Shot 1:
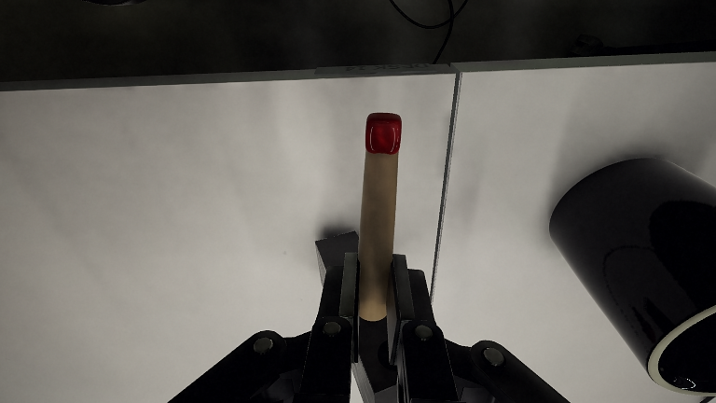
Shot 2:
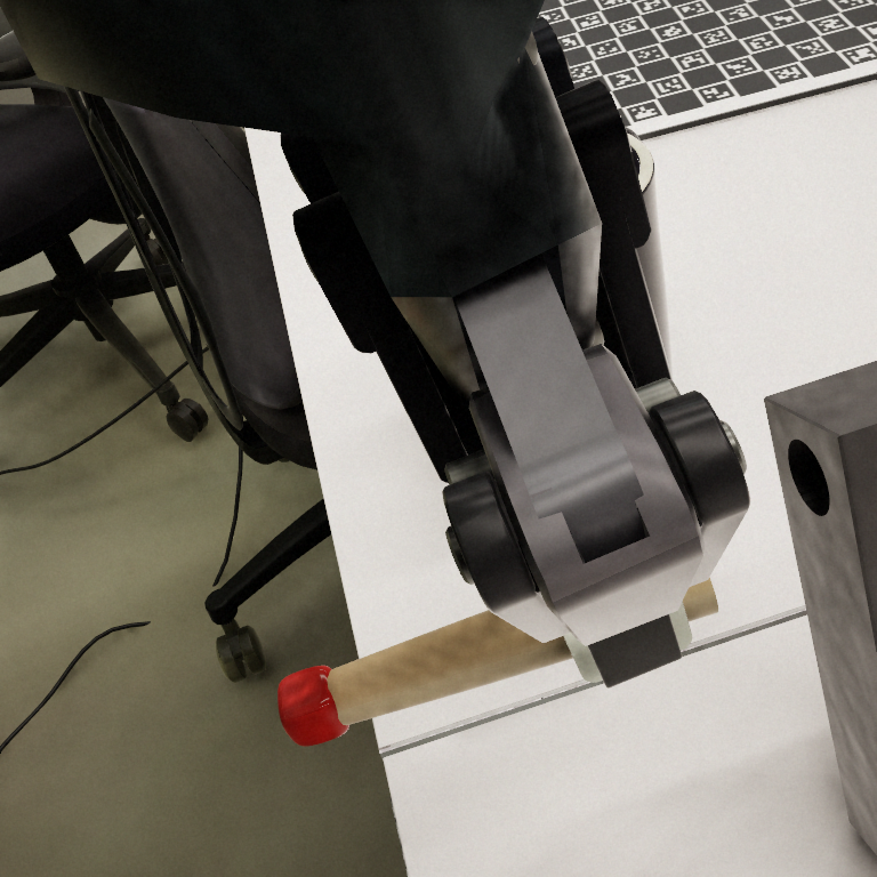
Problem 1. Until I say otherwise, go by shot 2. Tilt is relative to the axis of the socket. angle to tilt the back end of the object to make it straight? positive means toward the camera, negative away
+6°
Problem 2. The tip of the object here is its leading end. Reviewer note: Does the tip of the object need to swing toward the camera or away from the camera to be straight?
The tip needs to swing 6° away from the camera.
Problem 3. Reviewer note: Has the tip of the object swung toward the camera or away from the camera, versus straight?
The tip has swung 6° toward the camera.
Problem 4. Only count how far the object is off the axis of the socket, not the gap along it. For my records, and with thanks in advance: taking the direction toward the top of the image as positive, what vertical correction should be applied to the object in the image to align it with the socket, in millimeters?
+11.1 mm
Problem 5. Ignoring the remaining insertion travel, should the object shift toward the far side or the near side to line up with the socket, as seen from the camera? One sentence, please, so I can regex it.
It should shift toward the far side.
